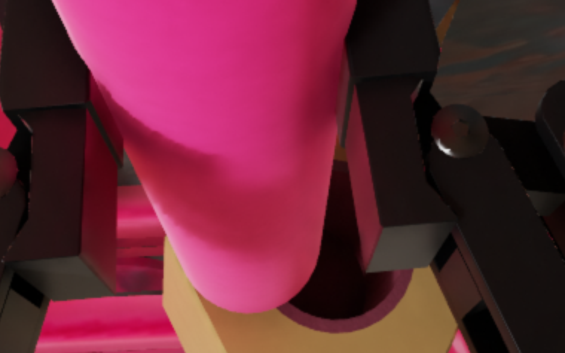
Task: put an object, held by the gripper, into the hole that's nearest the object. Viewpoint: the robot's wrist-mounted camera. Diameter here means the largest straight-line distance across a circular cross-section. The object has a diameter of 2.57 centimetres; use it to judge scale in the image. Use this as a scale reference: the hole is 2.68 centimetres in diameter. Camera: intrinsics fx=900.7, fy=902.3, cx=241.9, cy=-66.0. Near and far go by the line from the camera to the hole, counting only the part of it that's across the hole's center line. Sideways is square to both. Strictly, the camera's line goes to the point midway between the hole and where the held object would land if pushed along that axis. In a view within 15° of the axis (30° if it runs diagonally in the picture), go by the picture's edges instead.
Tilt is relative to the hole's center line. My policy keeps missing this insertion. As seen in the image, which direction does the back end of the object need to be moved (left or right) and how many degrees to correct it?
Right, 5 degrees
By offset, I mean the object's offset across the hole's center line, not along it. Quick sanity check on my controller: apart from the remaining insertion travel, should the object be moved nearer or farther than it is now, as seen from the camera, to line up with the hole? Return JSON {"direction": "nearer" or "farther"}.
{"direction": "farther"}
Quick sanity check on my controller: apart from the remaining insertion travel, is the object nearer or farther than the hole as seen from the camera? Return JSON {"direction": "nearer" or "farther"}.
{"direction": "nearer"}
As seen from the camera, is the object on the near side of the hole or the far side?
near
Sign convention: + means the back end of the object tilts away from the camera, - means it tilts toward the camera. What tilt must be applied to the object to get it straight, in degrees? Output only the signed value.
+6
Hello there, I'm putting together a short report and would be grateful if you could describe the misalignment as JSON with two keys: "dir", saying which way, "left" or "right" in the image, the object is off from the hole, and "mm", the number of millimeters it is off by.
{"dir": "left", "mm": 13.7}
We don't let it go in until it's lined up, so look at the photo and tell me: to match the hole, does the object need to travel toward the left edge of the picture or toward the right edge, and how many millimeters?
Toward the right edge, 13.7 mm
